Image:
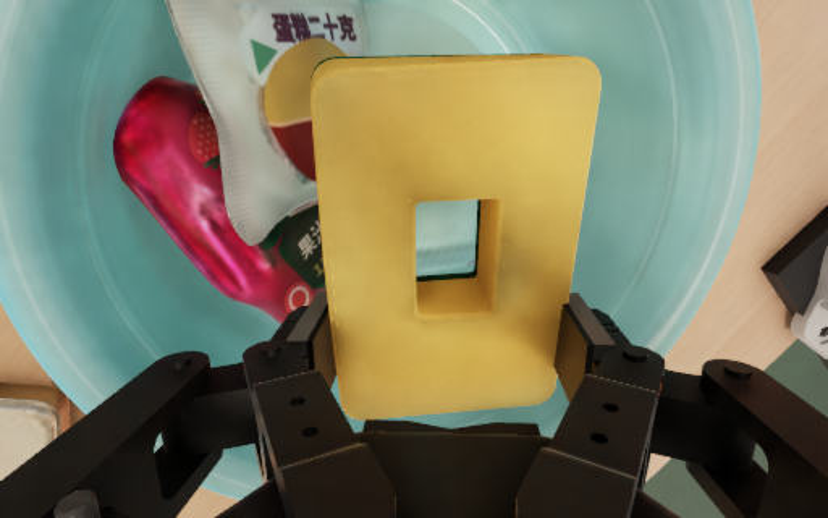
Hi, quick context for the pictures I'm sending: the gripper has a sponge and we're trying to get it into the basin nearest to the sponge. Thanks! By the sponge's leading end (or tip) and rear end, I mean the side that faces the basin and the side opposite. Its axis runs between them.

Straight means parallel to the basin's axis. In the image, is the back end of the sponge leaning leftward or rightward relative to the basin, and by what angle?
Leftward, 7°
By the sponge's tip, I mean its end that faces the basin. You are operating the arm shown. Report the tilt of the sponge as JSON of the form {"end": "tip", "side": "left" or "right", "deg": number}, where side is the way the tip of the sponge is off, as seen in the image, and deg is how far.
{"end": "tip", "side": "right", "deg": 7}
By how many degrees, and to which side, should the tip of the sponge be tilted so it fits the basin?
7° to the left
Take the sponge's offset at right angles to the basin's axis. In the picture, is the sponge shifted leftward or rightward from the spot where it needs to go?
It's shifted rightward.
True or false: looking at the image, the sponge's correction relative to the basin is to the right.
False
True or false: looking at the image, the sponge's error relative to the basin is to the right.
True
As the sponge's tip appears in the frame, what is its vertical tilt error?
Tip tilted up
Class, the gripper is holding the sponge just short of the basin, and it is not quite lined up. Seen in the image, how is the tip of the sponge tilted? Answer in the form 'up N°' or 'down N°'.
up 6°
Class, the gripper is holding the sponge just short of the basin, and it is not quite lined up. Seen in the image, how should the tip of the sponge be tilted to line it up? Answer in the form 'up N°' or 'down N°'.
down 6°
